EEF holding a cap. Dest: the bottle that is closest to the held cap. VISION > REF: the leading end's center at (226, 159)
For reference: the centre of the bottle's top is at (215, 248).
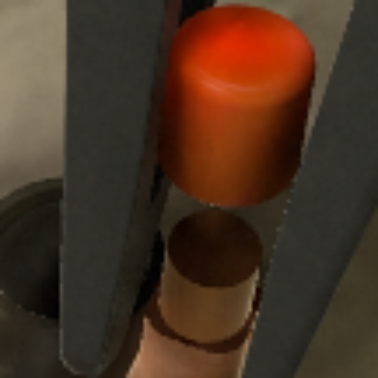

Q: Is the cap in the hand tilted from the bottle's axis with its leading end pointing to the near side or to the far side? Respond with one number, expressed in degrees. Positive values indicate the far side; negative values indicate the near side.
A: -4

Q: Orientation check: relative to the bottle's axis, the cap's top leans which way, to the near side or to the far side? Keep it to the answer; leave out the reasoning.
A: Far side

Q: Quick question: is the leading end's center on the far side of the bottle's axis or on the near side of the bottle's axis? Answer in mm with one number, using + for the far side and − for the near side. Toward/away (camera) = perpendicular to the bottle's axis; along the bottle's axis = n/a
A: -2

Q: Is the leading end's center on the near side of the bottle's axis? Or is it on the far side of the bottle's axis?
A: Near side

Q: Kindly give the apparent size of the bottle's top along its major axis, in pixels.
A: 96 px

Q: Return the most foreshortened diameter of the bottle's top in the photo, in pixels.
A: 77 px

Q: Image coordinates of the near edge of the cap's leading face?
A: (216, 213)

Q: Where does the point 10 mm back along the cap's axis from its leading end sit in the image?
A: (240, 76)

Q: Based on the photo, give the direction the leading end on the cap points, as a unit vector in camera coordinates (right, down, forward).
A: [-0.15, 0.72, 0.68]

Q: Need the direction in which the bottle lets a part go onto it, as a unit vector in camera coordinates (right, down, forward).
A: [-0.16, 0.67, 0.72]

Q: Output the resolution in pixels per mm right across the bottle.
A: 10.4

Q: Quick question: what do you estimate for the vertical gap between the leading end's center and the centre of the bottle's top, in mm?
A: 16 mm

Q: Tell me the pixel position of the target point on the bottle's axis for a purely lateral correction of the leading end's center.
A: (235, 140)

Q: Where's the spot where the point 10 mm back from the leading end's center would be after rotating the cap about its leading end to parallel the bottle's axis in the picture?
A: (241, 81)

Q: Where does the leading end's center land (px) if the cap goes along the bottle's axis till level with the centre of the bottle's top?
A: (207, 267)
